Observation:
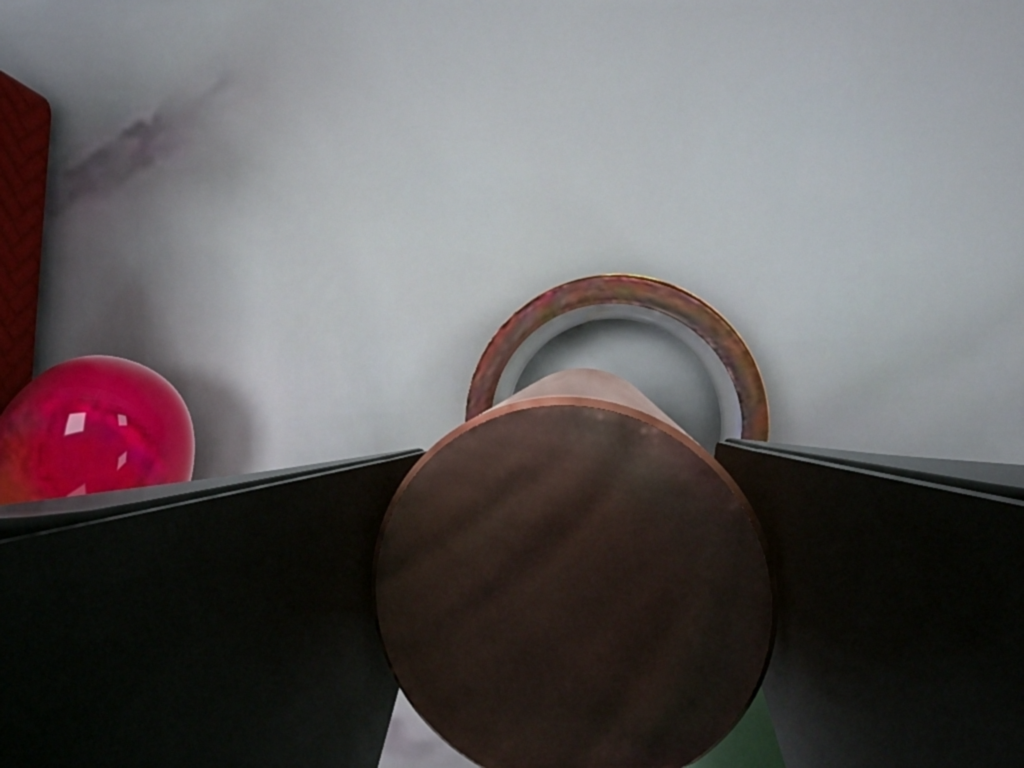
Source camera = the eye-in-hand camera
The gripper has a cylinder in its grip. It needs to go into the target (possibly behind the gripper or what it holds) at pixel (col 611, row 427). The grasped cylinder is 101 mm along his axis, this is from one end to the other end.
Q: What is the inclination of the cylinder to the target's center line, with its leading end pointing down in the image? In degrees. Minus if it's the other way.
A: -3.8
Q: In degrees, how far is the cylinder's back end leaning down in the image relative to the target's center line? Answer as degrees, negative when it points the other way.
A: +3.8
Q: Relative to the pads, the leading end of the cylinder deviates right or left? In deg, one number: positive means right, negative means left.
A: +0.5
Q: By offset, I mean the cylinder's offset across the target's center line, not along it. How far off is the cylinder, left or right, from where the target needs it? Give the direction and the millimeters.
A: 8.0 mm left
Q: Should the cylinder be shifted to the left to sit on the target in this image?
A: No
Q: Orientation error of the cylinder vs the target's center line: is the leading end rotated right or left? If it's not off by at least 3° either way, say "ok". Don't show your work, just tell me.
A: ok
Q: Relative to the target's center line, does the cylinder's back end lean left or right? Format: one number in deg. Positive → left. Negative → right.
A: -0.8
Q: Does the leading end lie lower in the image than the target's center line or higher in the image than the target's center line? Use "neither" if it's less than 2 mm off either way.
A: Lower
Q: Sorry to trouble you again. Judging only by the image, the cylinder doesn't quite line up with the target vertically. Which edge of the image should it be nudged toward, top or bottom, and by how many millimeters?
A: Top, 4.1 mm
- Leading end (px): [582, 448]
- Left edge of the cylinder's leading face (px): [503, 447]
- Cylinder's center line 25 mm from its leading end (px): [579, 465]
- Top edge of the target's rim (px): [611, 302]
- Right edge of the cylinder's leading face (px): [664, 449]
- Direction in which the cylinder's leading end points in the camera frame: [0.14, -0.05, 0.99]
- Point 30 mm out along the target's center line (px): [612, 433]
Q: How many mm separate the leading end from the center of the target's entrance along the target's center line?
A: Unclear from nearly end-on: about 16 to 36 mm. A look from the side would help.
